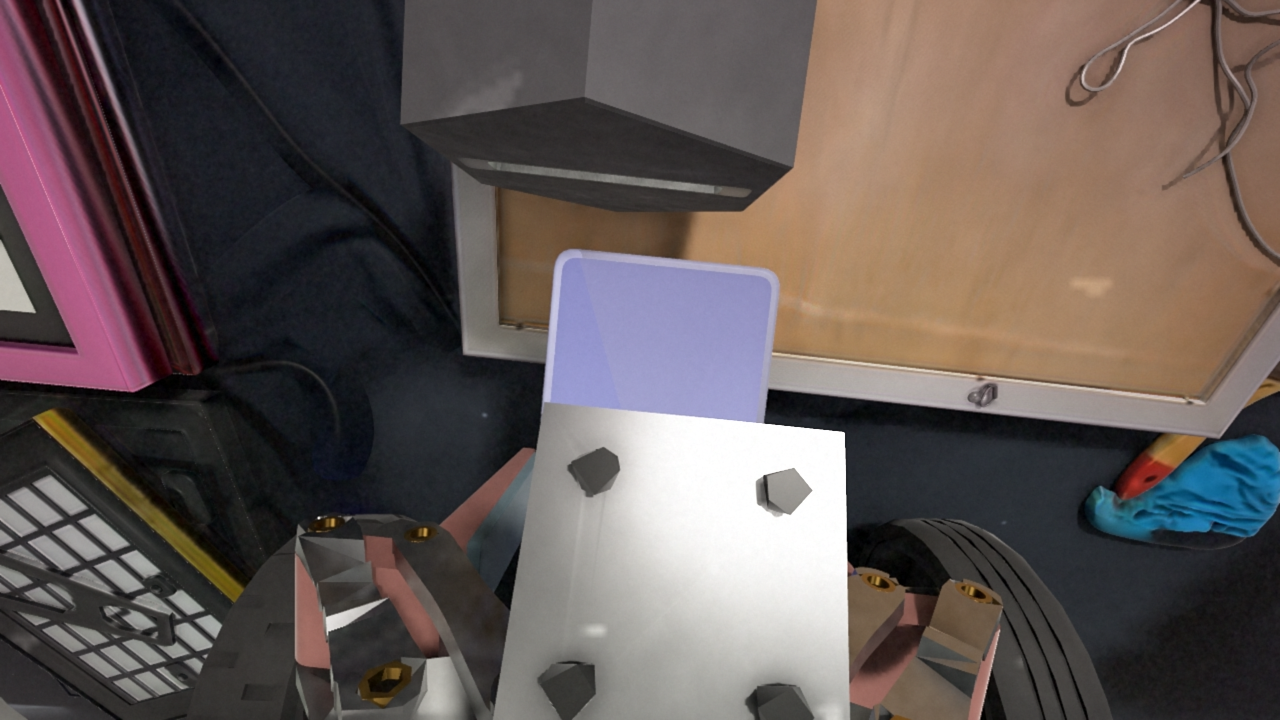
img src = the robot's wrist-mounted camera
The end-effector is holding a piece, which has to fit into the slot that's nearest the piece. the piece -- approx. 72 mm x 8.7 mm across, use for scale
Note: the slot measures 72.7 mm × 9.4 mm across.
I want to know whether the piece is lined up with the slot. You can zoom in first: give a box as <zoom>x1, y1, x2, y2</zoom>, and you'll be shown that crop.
<zoom>270, 0, 910, 640</zoom>
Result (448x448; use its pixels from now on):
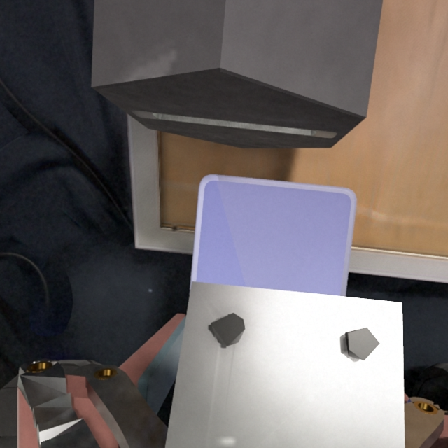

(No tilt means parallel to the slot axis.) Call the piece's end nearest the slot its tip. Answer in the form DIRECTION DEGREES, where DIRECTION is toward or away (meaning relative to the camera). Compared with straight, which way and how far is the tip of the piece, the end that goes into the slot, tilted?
away 3

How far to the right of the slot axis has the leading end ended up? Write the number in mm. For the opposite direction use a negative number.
22

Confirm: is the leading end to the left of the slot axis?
No
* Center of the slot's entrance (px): [235, 124]
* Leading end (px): [278, 181]
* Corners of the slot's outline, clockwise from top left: [151, 112], [317, 130], [313, 135], [157, 118]
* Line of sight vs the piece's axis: 81 deg
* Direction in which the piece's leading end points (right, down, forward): [0.10, -0.99, -0.07]
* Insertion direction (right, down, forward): [0.10, -0.99, -0.13]
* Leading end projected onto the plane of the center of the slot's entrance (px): [284, 130]
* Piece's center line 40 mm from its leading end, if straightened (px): [269, 266]
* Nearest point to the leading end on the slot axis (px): [230, 176]
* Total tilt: 3 deg
